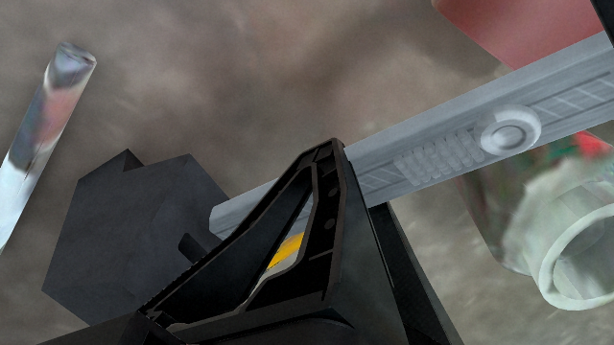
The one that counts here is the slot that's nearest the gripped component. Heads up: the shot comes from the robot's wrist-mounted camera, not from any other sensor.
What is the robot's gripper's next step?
Tilt the gripped component's rear end 9° down in the image and 2° away from the camera, pivoting on its leading end. Roll it 5° clockwise, as seen from its rear end. Move the gripped component 0.8 cm down in the image and 0.3 cm toward the camera. Then guide it straight in.
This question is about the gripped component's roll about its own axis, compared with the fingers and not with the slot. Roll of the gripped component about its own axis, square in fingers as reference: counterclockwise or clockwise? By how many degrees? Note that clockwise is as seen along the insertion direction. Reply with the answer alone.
5° counterclockwise
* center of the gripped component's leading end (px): [222, 233]
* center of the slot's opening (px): [201, 258]
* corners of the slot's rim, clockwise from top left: [185, 230], [223, 268], [215, 285], [176, 248]
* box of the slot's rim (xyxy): [176, 230, 223, 285]
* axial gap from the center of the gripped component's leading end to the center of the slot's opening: 0.9 cm
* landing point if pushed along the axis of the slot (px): [203, 236]
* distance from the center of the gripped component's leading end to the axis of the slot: 0.8 cm
